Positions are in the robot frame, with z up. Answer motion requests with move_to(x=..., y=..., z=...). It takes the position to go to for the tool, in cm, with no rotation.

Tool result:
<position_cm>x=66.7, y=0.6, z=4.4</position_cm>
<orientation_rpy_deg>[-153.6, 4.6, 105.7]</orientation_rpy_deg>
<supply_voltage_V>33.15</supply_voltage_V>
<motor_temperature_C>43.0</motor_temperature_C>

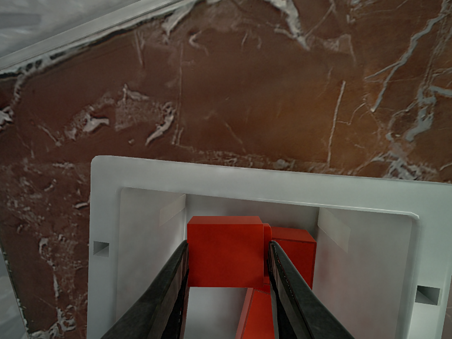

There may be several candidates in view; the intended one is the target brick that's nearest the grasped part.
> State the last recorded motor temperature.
43.0 C
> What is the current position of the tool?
x=66.7, y=0.6, z=4.4
